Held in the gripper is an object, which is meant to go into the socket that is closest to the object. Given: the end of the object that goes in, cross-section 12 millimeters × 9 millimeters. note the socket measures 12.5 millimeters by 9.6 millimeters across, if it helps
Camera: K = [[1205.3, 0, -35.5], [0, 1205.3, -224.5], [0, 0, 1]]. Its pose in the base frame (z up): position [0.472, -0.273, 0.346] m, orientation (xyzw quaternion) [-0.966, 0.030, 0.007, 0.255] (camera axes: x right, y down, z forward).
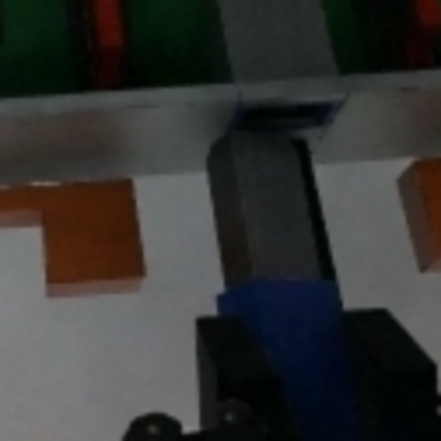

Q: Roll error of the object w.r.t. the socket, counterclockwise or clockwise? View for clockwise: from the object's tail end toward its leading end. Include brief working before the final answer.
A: Across its leading end, its midline runs from [217, 135] to [277, 140]
Matched to the socket, that would run from [213, 140] to [281, 136]
So it's rolled about 21° clockwise
So: clockwise
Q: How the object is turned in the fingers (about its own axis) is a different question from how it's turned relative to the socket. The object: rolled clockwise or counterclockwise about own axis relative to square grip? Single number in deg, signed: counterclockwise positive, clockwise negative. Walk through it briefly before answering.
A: Across its leading end, its midline runs from [217, 135] to [277, 140]
Square in the fingers, that would run from [214, 139] to [281, 136]
So it's rolled about 21° clockwise
So: -21
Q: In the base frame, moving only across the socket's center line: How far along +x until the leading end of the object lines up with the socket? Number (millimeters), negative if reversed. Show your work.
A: Move right ≈ 6.3 mm, along [0.97, 0.02, 0.23]
Move farther from the camera ≈ 0.2 mm, along [0.23, -0.09, -0.97]
x: 6.3 × 0.97 + 0.2 × 0.23 = 6.2 mm
So: 6.2
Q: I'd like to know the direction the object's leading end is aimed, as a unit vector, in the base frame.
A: [0.01, 1.00, -0.10]
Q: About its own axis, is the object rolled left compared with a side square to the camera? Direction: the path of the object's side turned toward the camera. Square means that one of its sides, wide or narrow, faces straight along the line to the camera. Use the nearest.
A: no
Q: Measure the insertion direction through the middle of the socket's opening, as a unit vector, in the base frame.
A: [0.00, 1.00, -0.09]
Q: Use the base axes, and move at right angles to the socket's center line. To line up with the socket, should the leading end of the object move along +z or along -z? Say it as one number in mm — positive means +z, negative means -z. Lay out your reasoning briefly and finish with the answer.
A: Move right ≈ 6.3 mm, along [0.97, 0.02, 0.23]
Move farther from the camera ≈ 0.2 mm, along [0.23, -0.09, -0.97]
z: 6.3 × 0.23 + 0.2 × -0.97 = 1.3 mm
So: 1.3
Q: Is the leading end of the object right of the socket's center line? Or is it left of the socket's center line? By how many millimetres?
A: 6.3 mm left
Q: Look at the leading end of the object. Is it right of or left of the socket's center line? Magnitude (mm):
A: 6.3 mm left
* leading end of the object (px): [247, 138]
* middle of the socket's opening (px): [283, 117]
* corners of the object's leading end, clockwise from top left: [206, 143], [230, 127], [290, 132], [264, 148]
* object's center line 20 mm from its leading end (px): [270, 267]
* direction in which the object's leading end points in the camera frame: [-0.04, -0.82, 0.58]
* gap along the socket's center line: 2.6 mm
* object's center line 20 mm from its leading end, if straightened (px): [271, 267]
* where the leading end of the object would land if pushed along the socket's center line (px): [244, 122]
